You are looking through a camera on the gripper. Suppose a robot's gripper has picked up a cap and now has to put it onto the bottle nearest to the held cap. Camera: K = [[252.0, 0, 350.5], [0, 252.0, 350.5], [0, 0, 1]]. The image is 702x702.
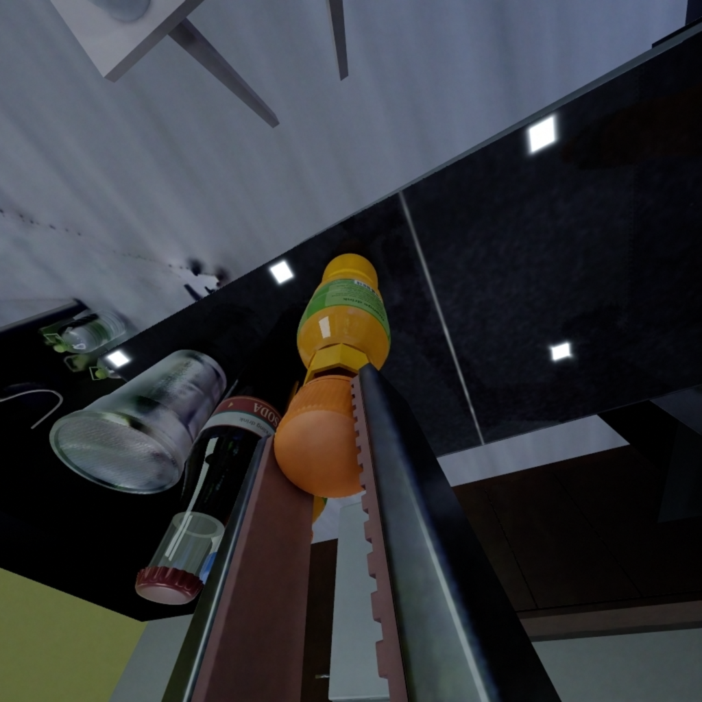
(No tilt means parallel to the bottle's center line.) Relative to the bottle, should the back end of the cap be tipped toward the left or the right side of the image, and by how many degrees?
Toward the right side, 7 degrees

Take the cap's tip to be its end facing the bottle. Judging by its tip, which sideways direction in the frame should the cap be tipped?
Left

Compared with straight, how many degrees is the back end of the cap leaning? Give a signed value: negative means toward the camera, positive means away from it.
-13°

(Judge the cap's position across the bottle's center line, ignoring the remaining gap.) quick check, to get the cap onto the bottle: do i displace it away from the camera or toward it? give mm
toward the camera, 1.7 mm

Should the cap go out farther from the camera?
No

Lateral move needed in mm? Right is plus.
-0.8 mm
